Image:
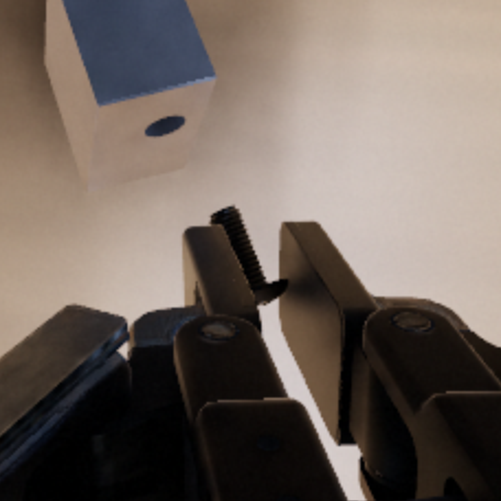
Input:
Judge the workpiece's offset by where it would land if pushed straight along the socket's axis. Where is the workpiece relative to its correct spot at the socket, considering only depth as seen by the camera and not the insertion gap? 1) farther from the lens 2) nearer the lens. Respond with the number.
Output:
2
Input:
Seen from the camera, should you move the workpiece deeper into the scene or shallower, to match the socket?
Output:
Deeper
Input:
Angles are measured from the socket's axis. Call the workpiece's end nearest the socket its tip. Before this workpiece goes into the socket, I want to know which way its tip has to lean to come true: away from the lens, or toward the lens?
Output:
Away from the lens
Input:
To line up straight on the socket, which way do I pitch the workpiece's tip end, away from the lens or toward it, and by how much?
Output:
Away from the lens, 8.6°
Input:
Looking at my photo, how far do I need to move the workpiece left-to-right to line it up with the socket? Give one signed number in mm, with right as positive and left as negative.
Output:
-4.5 mm
